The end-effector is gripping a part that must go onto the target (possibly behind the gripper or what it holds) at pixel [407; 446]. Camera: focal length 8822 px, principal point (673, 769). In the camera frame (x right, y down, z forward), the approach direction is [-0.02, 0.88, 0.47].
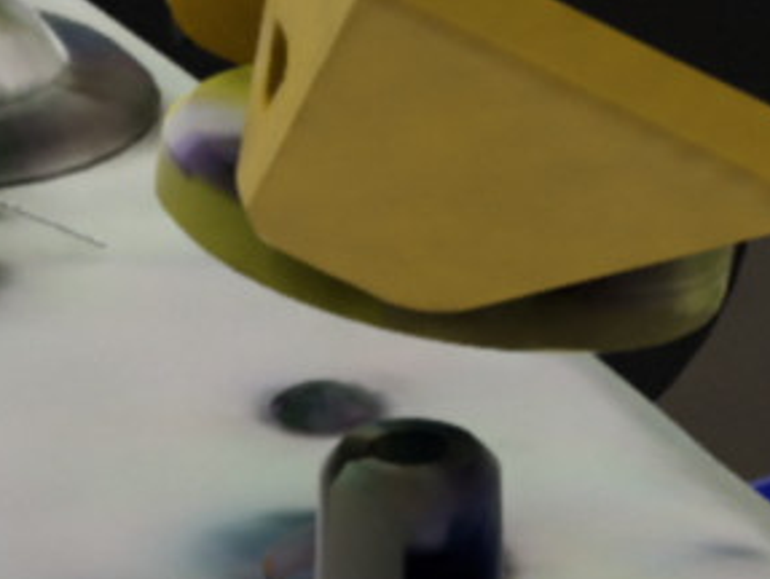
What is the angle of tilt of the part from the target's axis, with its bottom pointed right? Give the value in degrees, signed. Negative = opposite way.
-10
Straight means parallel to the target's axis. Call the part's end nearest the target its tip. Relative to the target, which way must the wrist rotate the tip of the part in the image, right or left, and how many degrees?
Right, 10 degrees
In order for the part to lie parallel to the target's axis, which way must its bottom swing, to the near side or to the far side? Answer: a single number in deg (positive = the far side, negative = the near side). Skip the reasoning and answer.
2
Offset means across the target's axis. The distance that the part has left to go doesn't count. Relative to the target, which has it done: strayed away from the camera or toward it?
toward
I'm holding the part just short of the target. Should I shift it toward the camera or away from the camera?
I should shift it away from the camera.
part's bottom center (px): (438, 240)
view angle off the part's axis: 68°
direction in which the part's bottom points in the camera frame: [-0.19, 0.88, 0.43]
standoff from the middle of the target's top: 15 mm
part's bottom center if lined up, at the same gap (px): (408, 231)
